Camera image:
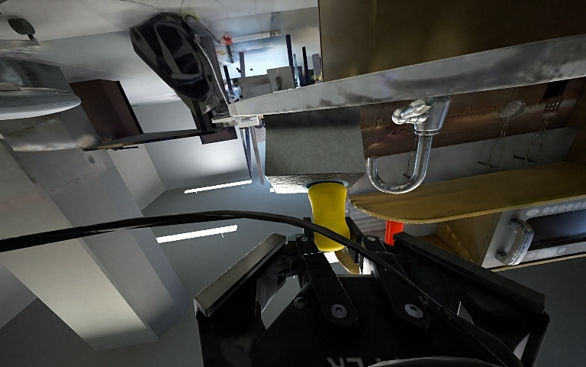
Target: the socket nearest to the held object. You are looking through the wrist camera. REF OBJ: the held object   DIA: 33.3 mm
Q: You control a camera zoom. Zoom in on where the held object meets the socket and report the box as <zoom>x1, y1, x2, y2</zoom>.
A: <zoom>280, 170, 380, 270</zoom>
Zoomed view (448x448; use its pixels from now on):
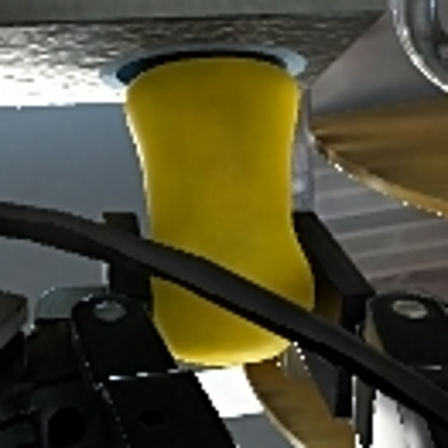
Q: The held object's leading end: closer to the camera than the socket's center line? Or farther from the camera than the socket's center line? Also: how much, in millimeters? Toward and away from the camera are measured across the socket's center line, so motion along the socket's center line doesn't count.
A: Hard to tell from this view: probably between 13.0 mm closer and 1.0 mm closer. I'd look again from closer, or from another side.
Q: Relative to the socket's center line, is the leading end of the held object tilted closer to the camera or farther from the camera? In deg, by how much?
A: 5° farther
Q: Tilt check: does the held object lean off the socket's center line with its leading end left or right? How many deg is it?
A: 0°
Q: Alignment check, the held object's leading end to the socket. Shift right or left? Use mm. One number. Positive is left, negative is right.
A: 1.5
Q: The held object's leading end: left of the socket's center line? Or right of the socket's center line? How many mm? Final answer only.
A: 1.5 mm right
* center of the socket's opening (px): (199, 72)
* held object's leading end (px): (208, 83)
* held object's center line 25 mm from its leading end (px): (217, 210)
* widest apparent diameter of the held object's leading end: 170 px
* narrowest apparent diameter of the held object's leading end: 53 px
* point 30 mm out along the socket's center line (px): (209, 223)
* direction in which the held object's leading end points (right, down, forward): [0.00, -0.94, 0.35]
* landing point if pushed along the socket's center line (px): (206, 67)
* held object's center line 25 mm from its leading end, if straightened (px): (216, 212)
